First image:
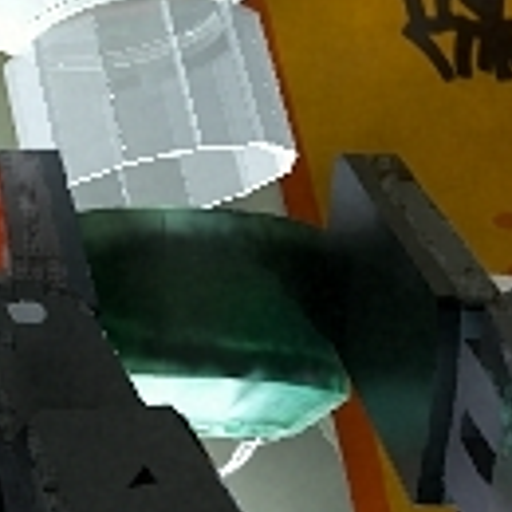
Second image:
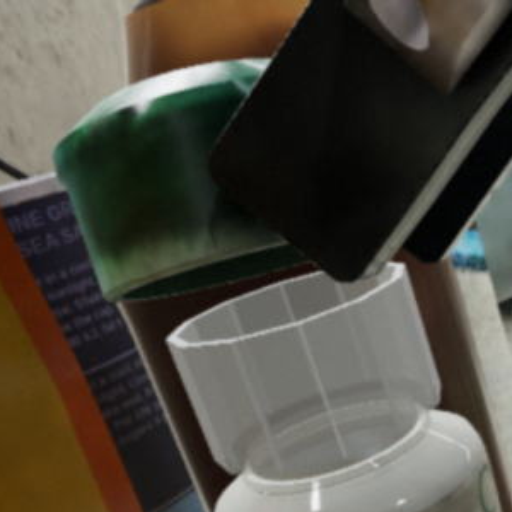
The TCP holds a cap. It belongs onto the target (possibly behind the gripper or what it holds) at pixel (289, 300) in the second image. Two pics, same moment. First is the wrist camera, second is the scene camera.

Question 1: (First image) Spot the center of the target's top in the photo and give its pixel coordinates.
(162, 188)
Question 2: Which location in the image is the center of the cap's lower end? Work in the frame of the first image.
(175, 236)
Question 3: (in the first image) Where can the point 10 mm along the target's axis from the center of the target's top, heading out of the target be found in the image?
(181, 267)
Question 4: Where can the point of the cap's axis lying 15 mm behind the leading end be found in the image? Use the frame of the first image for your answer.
(176, 360)
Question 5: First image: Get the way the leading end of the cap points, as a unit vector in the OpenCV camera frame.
[0.04, -0.94, 0.33]
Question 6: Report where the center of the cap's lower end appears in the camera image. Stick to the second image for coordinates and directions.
(256, 266)
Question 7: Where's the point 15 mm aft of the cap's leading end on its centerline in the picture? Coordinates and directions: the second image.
(221, 157)
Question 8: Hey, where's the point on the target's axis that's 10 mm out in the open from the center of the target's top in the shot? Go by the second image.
(264, 230)
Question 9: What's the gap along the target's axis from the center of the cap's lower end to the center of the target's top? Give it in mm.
6 mm
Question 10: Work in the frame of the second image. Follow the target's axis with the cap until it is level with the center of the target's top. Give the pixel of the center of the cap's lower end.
(270, 305)
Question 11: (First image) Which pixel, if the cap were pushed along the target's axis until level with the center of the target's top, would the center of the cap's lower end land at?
(164, 193)
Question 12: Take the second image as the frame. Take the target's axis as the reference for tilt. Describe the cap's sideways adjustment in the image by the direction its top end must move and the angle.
Left, 2°
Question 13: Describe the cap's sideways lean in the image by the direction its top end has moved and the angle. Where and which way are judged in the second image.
Right, 2°
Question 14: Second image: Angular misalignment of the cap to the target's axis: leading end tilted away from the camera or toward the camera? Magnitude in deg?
13° toward
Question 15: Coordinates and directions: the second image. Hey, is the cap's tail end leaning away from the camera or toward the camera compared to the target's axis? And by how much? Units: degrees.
13° away
